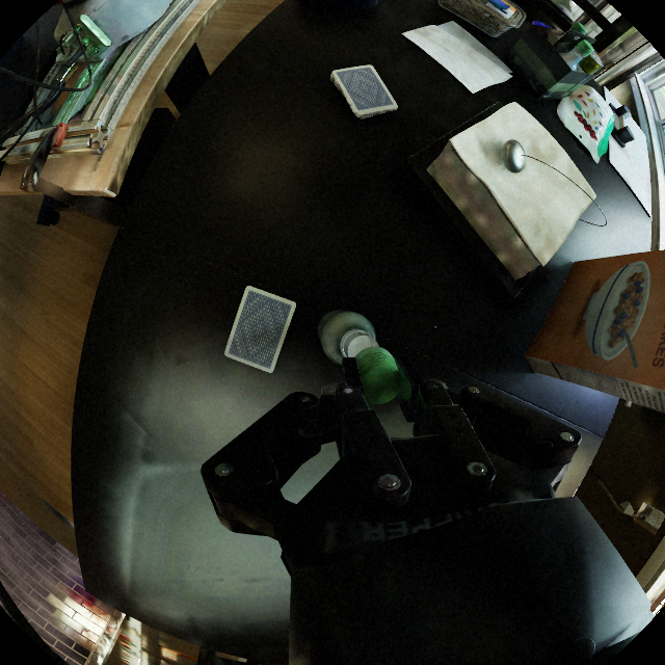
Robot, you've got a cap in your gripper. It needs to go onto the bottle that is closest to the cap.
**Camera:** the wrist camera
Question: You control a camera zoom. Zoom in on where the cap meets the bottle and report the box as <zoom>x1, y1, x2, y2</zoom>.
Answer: <zoom>320, 310, 430, 420</zoom>
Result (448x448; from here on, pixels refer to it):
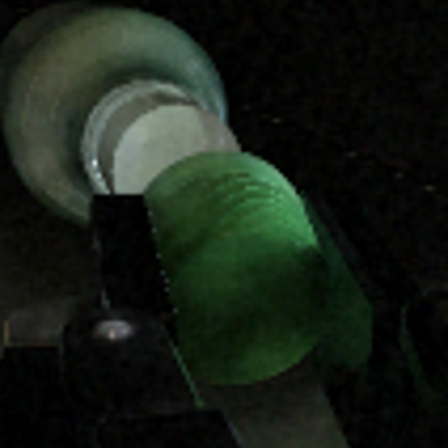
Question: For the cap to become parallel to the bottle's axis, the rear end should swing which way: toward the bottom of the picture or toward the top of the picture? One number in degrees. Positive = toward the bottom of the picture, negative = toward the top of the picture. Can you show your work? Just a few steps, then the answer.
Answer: Leading end at [214, 226]
20 mm back along its center line: [238, 301]
If it were straight, that would be at [247, 256]
The difference has a component of 46.1 px toward the bottom of the picture
At about 7.42 px/mm, that's 46.1 / 7.42 = 6.2 mm
Its rear end leans asin(6.2 / 20) = 18° that way, so its leading end points toward the top of the picture
Answer: -18
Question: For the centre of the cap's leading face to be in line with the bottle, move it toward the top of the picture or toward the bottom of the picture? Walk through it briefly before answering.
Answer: Leading end at [214, 226], bottle at [177, 170]
Gap along the axis ≈ 15.0 mm
Pushed straight on, it lands at [194, 207]
Its miss has a component of 37.5 px toward the bottom of the picture
Scale that way ≈ 6.27 px/mm
Offset = 37.5 / 6.27 = 6.0 mm
Answer: up
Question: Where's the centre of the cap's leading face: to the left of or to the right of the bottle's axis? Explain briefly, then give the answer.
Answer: Leading end at [214, 226], bottle at [177, 170]
Gap along the axis ≈ 15.0 mm
Pushed straight on, it lands at [194, 207]
Its miss has a component of 17.4 px right
Scale that way ≈ 6.24 px/mm
Offset = 17.4 / 6.24 = 2.8 mm
Answer: right
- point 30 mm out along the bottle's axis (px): [219, 205]
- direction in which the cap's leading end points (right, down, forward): [-0.04, -0.40, 0.92]
